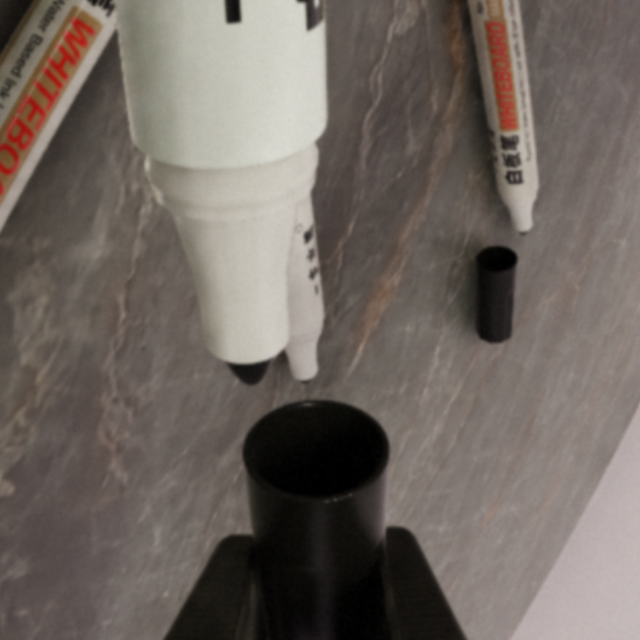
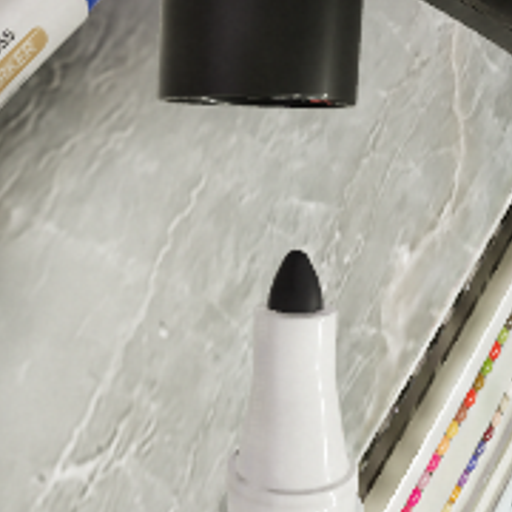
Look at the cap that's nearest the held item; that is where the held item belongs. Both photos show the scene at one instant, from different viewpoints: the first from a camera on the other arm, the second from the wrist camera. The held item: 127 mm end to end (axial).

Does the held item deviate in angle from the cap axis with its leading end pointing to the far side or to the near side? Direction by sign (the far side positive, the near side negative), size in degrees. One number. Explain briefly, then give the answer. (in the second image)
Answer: If it were straight, the held item would be seen about 99° from end-on
It's seen about 99° from end-on
Its back end leans 99 - 99 = 0°
Answer: 0
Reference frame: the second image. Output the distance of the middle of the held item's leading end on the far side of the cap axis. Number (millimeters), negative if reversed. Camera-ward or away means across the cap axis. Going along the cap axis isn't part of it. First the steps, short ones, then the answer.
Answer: The second image: leading end at (296, 249), cap at (256, 102)
The first image: leading end at (251, 382), cap at (316, 447)
Let g be the gap along the axis, d the offset away from the second image's camera, and s the offset to the right in the second image
s ≈ 3.6 mm
In the second image it looks 11.8 mm out along the axis: 1.0 g + 0.05 d = 11.8
In the first image it looks -5.2 mm across the axis (right is positive): -1.0 d = -5.2
Solving: g = 11.5 mm, d = 5.2 mm
Answer: +5.2
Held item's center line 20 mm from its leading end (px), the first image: (232, 172)
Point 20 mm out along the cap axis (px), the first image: (310, 273)
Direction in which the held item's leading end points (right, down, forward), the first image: [0.03, 0.89, 0.46]
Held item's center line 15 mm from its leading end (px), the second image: (292, 419)
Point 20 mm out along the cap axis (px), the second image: (246, 366)
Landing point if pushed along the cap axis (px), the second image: (305, 108)
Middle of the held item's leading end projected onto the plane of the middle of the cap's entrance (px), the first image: (260, 475)
